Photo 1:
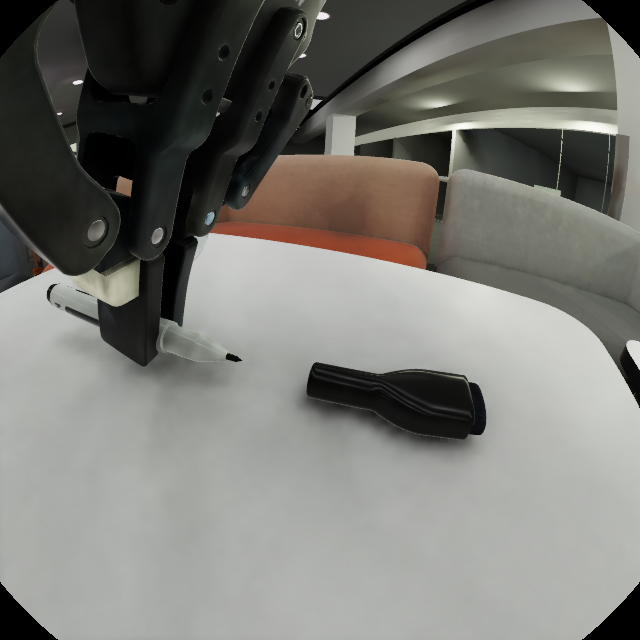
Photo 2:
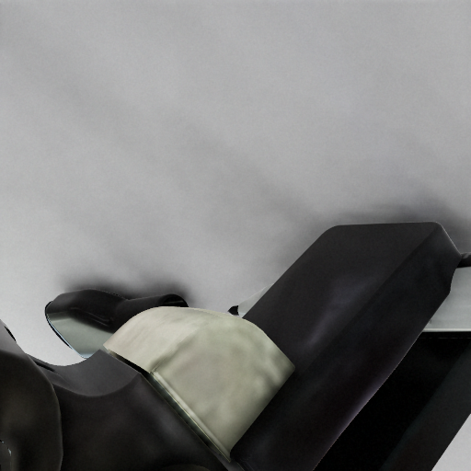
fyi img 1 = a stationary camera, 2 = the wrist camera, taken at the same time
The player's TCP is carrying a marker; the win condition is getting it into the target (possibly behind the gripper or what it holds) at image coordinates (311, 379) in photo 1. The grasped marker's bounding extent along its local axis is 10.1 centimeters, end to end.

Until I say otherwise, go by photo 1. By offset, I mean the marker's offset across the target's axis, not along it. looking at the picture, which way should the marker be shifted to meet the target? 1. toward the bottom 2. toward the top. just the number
1
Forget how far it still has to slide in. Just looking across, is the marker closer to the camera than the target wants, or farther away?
closer
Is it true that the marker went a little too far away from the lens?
No
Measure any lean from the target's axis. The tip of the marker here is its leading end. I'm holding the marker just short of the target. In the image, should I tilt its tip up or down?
Up
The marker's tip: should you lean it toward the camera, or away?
toward
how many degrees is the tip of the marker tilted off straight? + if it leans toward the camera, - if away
-7°
